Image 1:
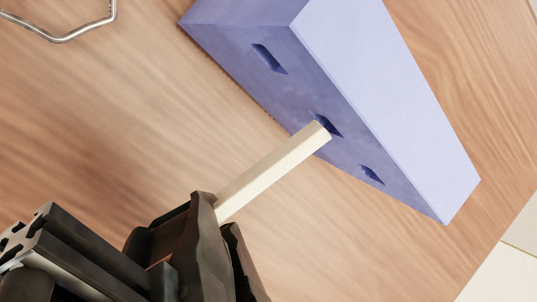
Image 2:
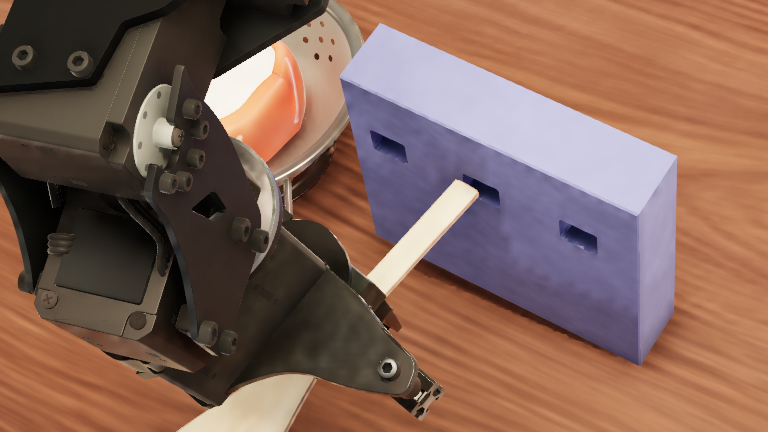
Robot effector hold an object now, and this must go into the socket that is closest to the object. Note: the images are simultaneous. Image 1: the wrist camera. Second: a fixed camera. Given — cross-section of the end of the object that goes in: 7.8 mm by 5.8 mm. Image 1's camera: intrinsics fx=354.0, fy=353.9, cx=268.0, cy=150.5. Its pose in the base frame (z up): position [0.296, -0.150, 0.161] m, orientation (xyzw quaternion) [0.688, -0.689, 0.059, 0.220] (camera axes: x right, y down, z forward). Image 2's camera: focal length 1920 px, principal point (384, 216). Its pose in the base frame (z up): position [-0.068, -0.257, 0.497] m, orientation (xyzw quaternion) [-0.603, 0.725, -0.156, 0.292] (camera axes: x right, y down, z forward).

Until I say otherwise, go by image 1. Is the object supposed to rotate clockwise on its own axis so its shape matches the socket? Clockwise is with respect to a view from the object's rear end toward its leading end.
No

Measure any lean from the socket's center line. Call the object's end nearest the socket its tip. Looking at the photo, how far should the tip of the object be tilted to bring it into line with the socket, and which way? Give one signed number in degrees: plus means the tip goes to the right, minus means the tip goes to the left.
-13.1°

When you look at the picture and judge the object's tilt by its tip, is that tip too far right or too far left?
The tip is too far right.

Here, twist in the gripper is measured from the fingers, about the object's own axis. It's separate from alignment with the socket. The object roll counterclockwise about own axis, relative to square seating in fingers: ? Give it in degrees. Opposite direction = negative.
-13.9

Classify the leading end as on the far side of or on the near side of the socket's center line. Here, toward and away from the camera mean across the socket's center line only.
Near side

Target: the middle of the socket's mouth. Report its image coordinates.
(326, 124)

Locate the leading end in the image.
(325, 127)

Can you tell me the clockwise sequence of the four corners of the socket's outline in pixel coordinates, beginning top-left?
(307, 110), (325, 116), (344, 138), (326, 130)

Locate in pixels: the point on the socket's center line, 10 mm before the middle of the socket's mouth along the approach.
(308, 146)

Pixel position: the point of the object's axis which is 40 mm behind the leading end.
(230, 202)

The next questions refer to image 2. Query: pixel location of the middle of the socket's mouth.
(481, 191)

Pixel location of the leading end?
(469, 186)

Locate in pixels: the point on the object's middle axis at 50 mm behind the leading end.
(355, 312)

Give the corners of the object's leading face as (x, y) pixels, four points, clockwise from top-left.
(459, 175), (479, 191), (478, 196), (459, 180)

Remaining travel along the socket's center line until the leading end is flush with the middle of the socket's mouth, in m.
0.002 m

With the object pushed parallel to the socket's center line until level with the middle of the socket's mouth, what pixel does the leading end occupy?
(473, 180)

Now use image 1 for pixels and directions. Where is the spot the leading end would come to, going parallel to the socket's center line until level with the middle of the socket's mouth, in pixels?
(329, 122)
